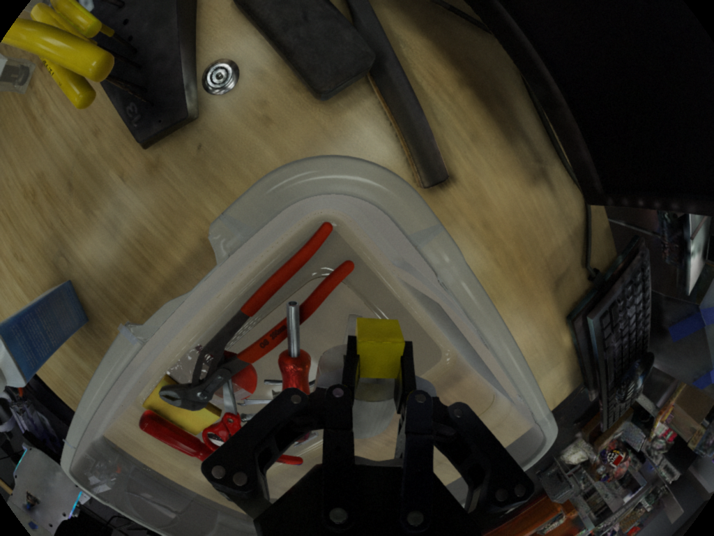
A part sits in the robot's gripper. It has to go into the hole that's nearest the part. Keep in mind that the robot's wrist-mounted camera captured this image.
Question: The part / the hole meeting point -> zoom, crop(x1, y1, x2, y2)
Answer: crop(320, 300, 440, 420)
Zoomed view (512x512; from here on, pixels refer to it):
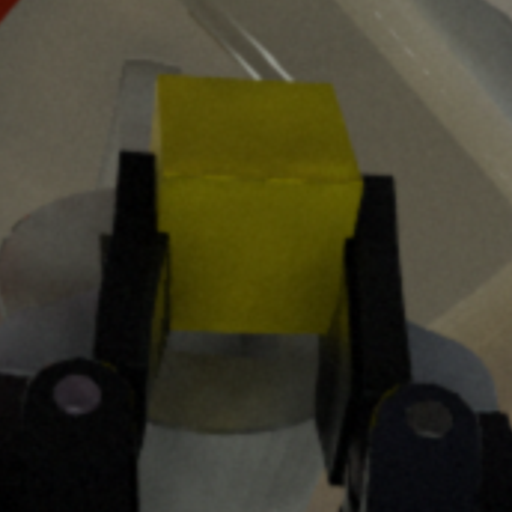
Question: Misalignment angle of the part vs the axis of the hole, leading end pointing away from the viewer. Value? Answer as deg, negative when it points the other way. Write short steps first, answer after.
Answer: If it were straight, the part would be seen about 54° from end-on
It's seen about 52° from end-on
Its back end leans 54 - 52 = 2° toward the viewer, so its leading end points away from the viewer
Answer: 2
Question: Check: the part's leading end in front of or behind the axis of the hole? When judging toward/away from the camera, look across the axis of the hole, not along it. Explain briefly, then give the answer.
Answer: Leading end at (232,275), hole at (186,295)
Gap along the axis ≈ 12.7 mm
Pushed straight in, it lands at (211,341)
Its miss has a component of 37.2 px toward the viewer
Scale that way ≈ 4.06 px/mm
Offset = 37.2 / 4.06 = 9.2 mm
Answer: In front
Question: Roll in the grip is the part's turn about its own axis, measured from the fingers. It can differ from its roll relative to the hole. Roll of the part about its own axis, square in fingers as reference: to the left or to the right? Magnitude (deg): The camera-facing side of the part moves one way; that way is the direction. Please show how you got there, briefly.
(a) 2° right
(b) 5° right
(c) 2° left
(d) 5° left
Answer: Across its leading end, its midline runs from (144,271) to (319,277)
Square in the fingers, that would run from (144,266) to (320,282)
So it's rolled about 5° to the right
Answer: b
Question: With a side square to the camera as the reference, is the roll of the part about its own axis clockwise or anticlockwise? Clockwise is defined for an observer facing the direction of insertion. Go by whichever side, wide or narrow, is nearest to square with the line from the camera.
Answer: Anticlockwise
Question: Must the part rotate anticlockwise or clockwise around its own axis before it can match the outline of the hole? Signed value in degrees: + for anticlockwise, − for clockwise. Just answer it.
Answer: 2
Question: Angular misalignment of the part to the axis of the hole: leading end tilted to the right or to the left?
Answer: Right
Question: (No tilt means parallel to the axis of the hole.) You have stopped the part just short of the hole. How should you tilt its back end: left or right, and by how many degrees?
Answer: Right, 7°
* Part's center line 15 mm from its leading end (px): (245,188)
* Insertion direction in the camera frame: [-0.21, 0.93, 0.31]
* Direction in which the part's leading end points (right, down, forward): [-0.09, 0.94, 0.33]
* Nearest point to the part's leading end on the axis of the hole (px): (205,230)
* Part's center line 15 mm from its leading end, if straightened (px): (259,189)
